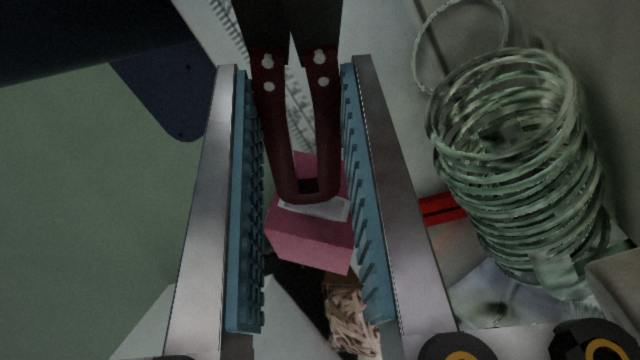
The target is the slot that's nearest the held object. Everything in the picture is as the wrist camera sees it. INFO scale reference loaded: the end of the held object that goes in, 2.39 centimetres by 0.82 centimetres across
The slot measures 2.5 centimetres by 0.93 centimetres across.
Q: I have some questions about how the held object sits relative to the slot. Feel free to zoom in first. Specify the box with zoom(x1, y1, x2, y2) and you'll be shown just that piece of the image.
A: zoom(130, 0, 440, 310)
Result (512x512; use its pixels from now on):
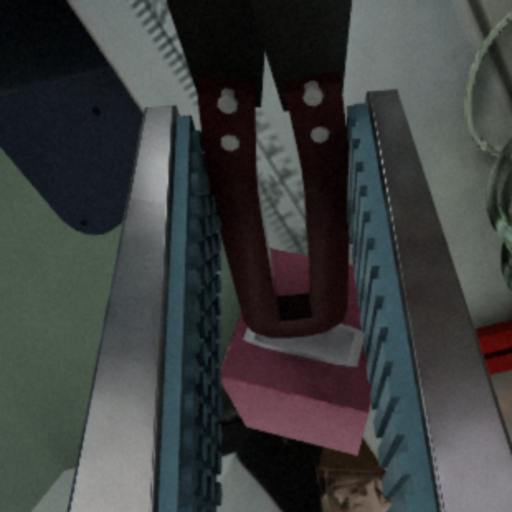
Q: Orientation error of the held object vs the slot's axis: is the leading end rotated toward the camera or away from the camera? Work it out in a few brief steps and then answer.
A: If it were straight, the held object would be seen about 24° from end-on
It's seen about 32° from end-on
Its back end leans 32 - 24 = 8° away from the camera, so its leading end points toward the camera
Answer: toward
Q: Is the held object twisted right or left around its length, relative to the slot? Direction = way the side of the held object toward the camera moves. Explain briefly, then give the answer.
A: Across its leading end, its midline runs from [266, 327] to [326, 321]
Matched to the slot, that would run from [268, 318] to [326, 330]
So it's rolled about 20° right
Answer: right
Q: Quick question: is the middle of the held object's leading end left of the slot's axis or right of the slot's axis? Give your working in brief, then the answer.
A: Leading end at [296, 324], slot at [304, 335]
Gap along the axis ≈ 6.9 mm
Pushed straight in, it lands at [298, 335]
Its miss has a component of 6.0 px left
Scale that way ≈ 3.86 px/mm
Offset = 6.0 / 3.86 = 1.6 mm
Answer: left
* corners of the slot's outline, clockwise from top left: [263, 309], [355, 330], [347, 363], [253, 341]
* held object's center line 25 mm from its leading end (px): [289, 262]
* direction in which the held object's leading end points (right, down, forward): [0.03, 0.57, 0.82]
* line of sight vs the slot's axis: 23°
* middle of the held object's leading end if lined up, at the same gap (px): [303, 325]
